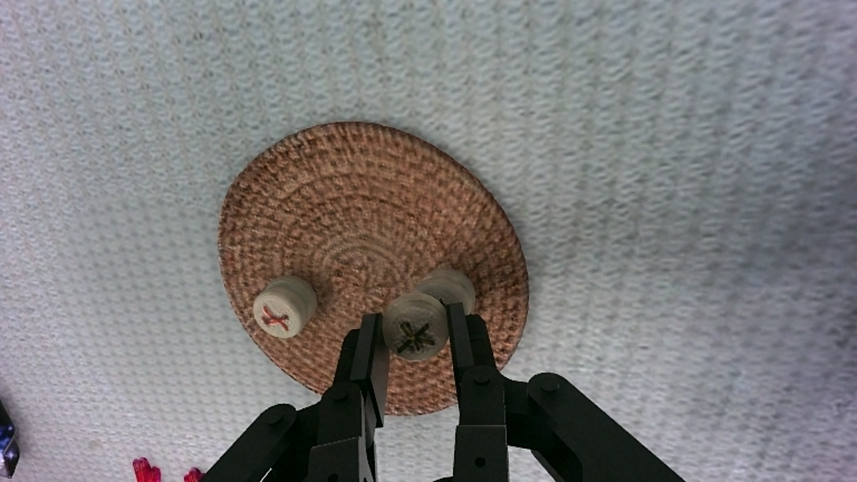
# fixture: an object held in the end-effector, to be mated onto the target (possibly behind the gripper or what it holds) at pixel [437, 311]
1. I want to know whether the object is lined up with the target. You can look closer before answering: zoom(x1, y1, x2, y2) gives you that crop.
zoom(350, 230, 490, 370)
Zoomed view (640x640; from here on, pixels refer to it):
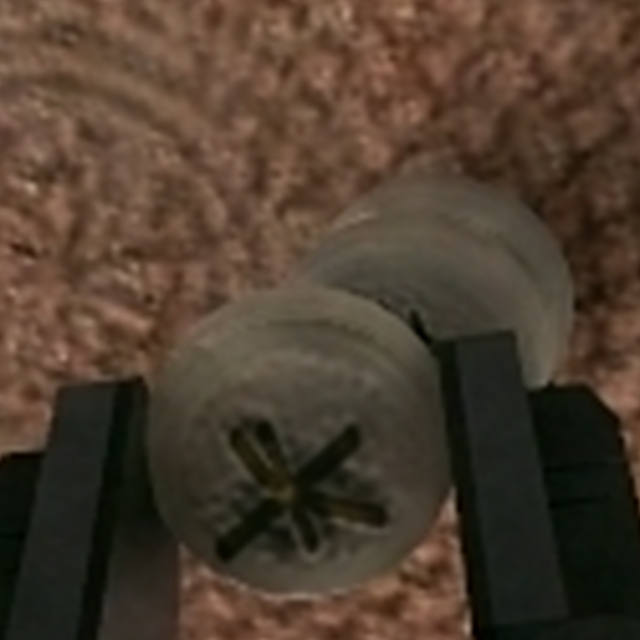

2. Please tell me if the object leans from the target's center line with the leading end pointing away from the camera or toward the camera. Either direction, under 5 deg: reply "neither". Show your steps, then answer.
If it were straight, the object would be seen about 37° from end-on
It's seen about 22° from end-on
Its back end leans 37 - 22 = 15° toward the camera, so its leading end points away from the camera
Answer: away

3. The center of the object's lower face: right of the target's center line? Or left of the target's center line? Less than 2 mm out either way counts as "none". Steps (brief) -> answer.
Leading end at (303, 420), target at (400, 372)
Gap along the axis ≈ 14.2 mm
Pushed straight on, it lands at (340, 336)
Its miss has a component of 69.9 px left
Scale that way ≈ 10.77 px/mm
Offset = 69.9 / 10.77 = 6.5 mm
Answer: left

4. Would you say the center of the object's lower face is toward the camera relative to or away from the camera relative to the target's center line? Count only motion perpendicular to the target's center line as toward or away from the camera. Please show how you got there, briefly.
Leading end at (303, 420), target at (400, 372)
Gap along the axis ≈ 14.2 mm
Pushed straight on, it lands at (340, 336)
Its miss has a component of 10.8 px toward the camera
Scale that way ≈ 8.92 px/mm
Offset = 10.8 / 8.92 = 1.2 mm
Answer: toward

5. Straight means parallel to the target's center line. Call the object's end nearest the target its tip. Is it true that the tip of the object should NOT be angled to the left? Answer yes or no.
yes
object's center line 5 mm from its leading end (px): (300, 443)
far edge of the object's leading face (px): (257, 550)
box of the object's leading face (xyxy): [155, 280, 451, 557]
